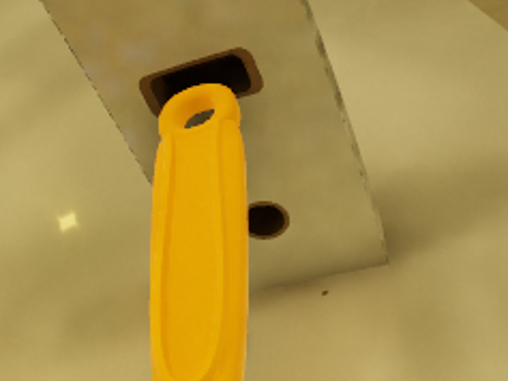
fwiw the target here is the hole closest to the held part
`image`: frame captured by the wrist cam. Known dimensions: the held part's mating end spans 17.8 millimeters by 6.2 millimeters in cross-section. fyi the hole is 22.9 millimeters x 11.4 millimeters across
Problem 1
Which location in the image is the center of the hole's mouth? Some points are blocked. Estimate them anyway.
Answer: [200, 84]
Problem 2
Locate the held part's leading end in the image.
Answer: [199, 94]
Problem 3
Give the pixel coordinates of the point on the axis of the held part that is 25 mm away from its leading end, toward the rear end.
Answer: [199, 149]
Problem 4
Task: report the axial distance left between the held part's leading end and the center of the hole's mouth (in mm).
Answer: 8.8
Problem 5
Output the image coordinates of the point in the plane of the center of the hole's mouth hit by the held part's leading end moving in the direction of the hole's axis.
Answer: [199, 77]
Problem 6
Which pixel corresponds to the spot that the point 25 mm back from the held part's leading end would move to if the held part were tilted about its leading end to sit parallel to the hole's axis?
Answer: [198, 149]
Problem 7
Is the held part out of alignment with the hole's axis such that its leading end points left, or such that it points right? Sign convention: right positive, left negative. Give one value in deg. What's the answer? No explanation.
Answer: -0.5
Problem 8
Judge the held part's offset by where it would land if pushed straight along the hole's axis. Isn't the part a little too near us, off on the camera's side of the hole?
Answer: Yes
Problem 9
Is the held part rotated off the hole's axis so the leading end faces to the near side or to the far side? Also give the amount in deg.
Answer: 0.1° to the near side
